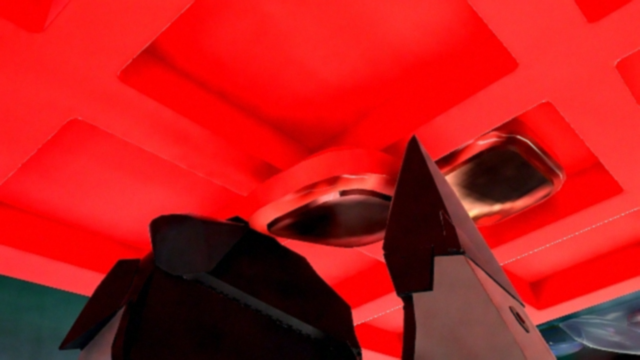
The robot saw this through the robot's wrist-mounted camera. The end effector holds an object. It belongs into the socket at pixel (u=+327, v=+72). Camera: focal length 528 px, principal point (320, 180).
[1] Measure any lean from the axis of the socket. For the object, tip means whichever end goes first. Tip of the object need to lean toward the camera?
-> No

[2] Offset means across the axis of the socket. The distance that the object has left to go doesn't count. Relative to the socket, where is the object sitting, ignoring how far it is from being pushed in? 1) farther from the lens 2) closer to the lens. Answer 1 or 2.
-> 1

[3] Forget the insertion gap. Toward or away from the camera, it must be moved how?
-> Toward the camera
